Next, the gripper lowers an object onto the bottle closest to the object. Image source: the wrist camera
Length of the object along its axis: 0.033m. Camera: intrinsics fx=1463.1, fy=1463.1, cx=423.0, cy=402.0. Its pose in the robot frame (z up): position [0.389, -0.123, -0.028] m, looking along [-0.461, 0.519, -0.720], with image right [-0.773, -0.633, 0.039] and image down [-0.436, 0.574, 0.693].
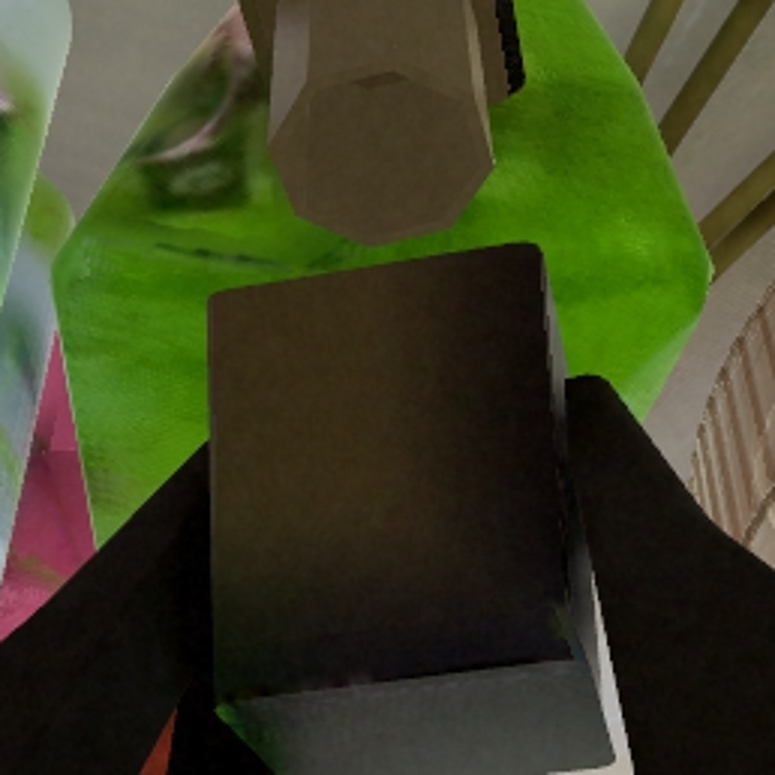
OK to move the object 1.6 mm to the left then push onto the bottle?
No. Tilt the object's rear end 15.1° nearer to the camera, pivoting on its leading end. Then make that move, and push it straight on.

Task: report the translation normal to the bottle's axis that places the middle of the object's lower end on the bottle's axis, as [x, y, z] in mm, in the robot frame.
[1.4, 0.8, 0.0]

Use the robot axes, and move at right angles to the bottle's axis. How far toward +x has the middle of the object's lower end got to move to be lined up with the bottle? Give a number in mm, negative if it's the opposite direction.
1.4

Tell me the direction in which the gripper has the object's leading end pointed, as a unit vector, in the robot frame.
[0.18, -0.19, -0.97]

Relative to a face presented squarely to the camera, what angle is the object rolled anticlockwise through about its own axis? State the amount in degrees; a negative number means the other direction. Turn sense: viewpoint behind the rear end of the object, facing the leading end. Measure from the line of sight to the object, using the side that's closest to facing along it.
9.8
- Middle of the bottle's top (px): (381, 157)
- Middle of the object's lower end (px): (406, 367)
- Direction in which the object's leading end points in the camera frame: [-0.06, -0.86, 0.51]
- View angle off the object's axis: 57.7°
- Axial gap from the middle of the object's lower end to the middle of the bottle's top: 31.9 mm
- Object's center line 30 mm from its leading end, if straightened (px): (419, 645)
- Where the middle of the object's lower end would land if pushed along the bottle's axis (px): (397, 159)
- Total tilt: 15.1°
